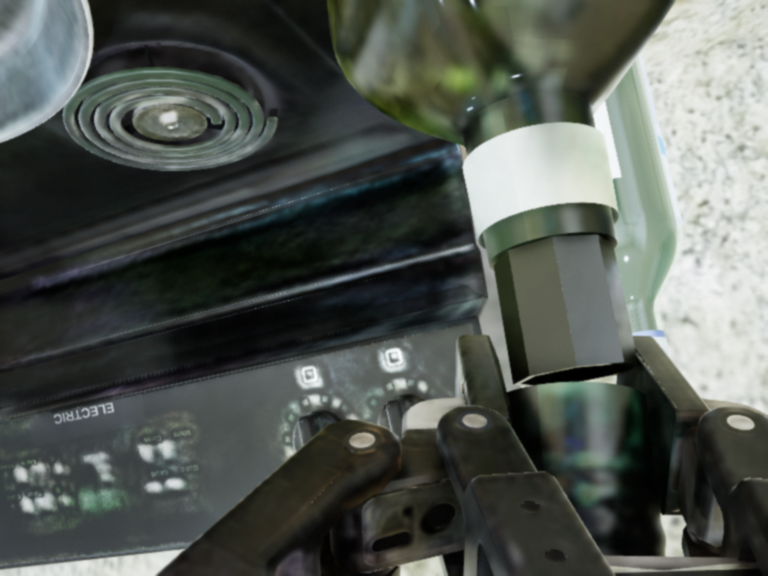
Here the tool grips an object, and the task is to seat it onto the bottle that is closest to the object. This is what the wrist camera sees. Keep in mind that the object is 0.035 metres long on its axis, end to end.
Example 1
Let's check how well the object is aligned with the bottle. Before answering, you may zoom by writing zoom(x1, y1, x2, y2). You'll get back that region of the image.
zoom(440, 310, 670, 540)
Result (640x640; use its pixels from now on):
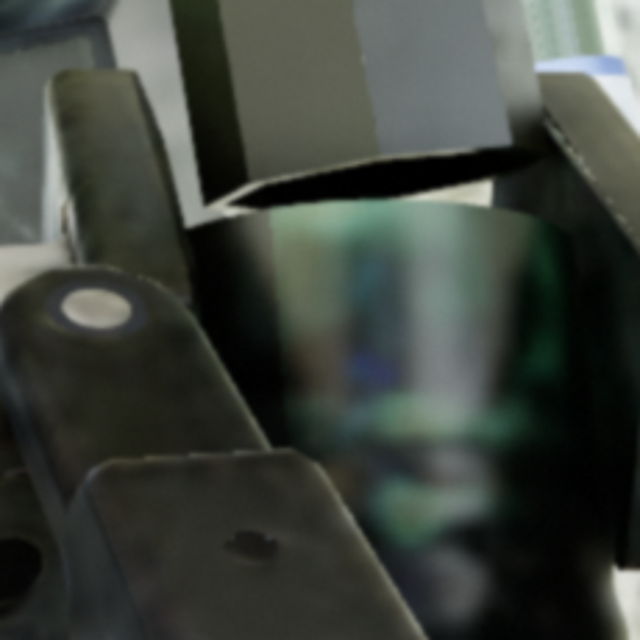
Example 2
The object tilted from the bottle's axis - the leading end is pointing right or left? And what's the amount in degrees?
right, 5 degrees
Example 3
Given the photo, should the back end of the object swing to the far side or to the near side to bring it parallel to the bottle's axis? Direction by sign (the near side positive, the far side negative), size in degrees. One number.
-10
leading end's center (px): (353, 261)
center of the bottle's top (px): (375, 182)
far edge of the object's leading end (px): (361, 312)
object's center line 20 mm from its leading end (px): (378, 545)
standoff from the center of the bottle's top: 0.57 cm
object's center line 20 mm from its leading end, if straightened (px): (406, 546)
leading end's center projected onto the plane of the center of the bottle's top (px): (339, 184)
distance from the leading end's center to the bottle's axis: 0.33 cm
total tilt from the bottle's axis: 11 degrees
